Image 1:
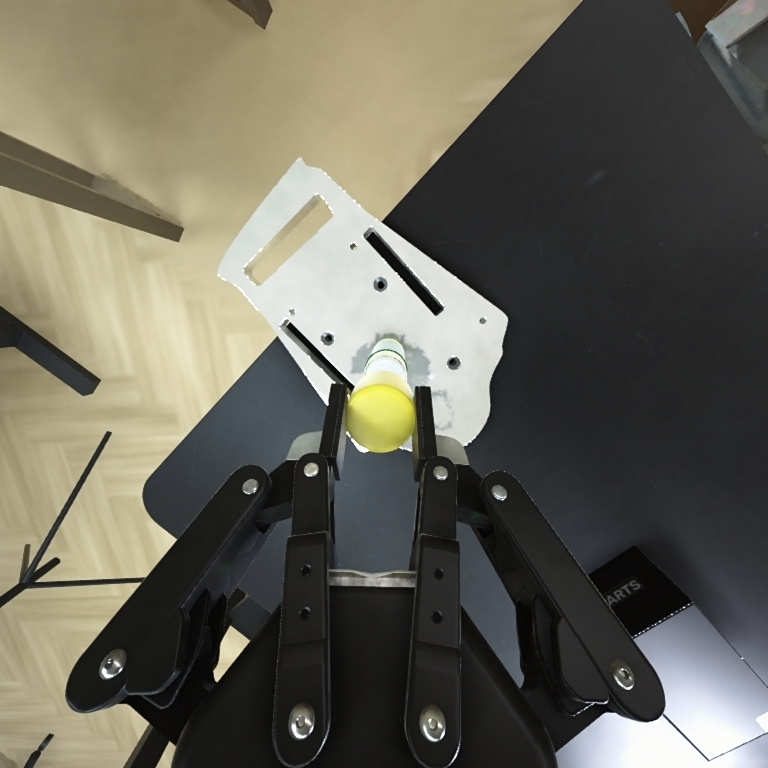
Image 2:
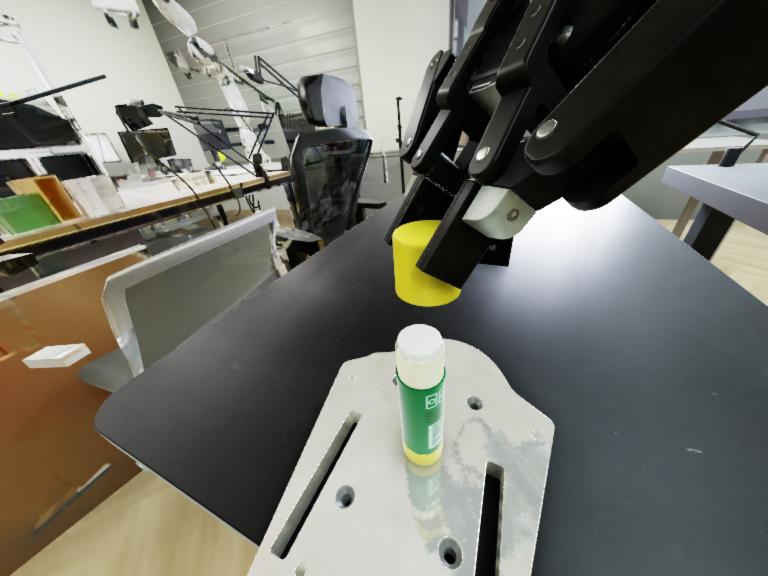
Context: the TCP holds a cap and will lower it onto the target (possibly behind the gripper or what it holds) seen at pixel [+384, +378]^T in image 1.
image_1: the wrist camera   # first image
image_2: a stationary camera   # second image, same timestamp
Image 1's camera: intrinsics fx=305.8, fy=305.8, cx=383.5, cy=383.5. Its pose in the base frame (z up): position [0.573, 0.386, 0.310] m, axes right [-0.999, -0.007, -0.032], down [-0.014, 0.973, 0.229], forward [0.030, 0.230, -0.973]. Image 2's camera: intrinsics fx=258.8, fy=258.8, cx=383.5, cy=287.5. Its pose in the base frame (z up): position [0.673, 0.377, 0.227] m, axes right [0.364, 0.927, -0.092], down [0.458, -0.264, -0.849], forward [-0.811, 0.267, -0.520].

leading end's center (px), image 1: (382, 400)
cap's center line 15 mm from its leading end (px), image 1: (381, 409)
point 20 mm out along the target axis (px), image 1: (383, 386)
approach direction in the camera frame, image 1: [0.03, -0.23, 0.97]
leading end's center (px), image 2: (427, 288)
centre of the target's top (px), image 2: (419, 337)
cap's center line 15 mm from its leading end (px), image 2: (427, 260)
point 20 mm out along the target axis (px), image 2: (418, 308)
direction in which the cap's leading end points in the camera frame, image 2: [0.08, 0.85, 0.52]
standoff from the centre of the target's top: 31 mm
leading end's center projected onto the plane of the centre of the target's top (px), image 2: (427, 335)
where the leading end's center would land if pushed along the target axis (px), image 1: (384, 386)
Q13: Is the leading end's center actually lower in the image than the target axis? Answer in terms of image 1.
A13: yes
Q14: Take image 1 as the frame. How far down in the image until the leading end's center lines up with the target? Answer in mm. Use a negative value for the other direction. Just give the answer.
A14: -5
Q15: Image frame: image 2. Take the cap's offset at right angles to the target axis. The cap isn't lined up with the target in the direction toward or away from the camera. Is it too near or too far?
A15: Too far
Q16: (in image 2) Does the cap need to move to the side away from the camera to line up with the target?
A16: No
